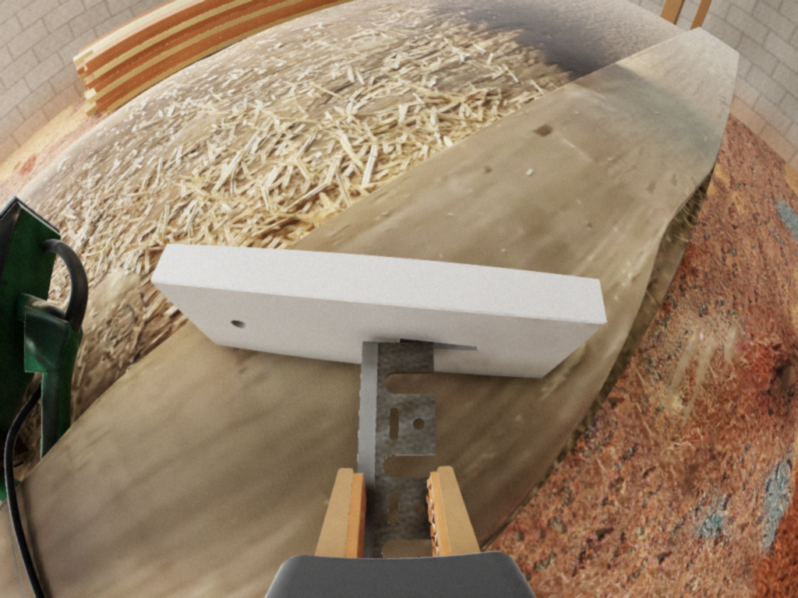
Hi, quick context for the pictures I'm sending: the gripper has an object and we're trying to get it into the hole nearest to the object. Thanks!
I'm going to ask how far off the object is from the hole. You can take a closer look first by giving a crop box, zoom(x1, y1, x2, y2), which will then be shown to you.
zoom(210, 160, 600, 550)
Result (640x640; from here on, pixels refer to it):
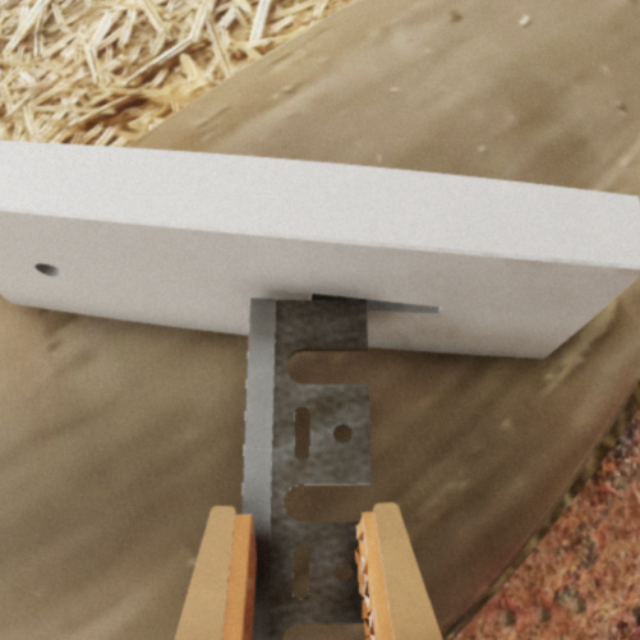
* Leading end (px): (308, 301)
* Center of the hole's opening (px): (375, 305)
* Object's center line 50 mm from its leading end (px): (306, 543)
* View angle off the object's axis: 68 deg
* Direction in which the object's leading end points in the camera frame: [0.01, -0.88, 0.48]
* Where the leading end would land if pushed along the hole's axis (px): (309, 290)
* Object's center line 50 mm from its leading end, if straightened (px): (281, 541)

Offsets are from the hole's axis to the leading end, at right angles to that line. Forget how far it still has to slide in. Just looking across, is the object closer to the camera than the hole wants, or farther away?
closer

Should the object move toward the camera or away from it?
away

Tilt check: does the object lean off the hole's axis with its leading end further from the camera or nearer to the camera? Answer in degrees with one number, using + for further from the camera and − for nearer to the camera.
0

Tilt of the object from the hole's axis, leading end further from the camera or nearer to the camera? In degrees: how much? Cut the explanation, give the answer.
0 deg

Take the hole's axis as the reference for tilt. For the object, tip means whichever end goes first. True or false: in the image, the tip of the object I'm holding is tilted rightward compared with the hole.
False

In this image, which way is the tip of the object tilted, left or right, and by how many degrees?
Left, 5 degrees

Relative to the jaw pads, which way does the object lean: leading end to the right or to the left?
Right
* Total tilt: 5 deg
